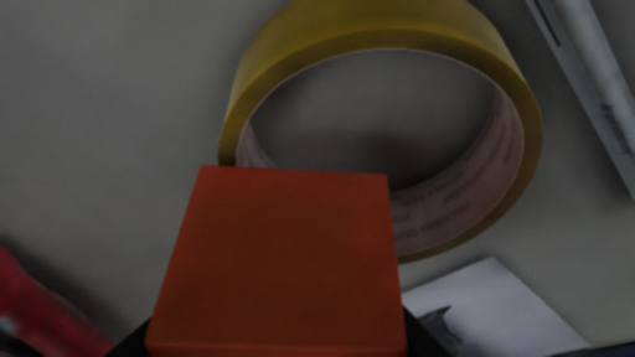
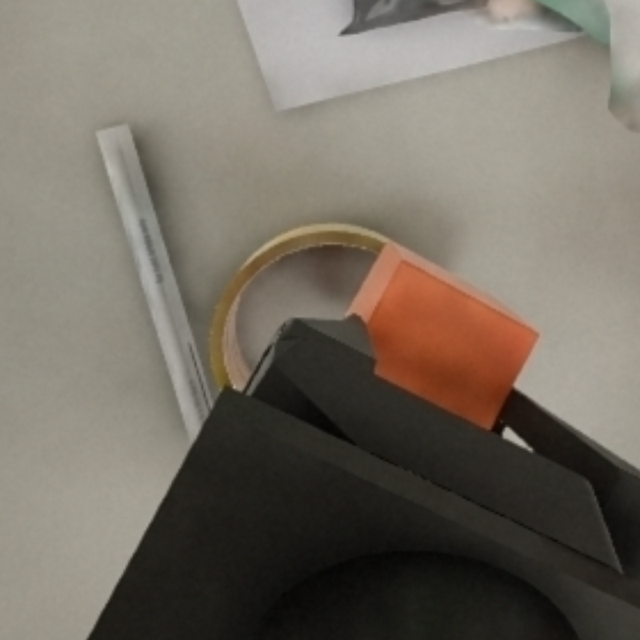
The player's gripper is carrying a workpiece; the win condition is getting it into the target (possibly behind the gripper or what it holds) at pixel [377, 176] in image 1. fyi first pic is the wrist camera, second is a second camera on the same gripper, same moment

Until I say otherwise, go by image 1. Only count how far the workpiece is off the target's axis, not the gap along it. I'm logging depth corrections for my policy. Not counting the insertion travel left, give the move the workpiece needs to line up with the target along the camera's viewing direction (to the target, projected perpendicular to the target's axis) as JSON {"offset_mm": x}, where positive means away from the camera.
{"offset_mm": -16.4}
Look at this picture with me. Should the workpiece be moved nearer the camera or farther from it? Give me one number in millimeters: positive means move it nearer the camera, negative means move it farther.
+16.4 mm
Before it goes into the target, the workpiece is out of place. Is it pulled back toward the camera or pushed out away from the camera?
Pushed out
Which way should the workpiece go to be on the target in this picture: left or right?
right
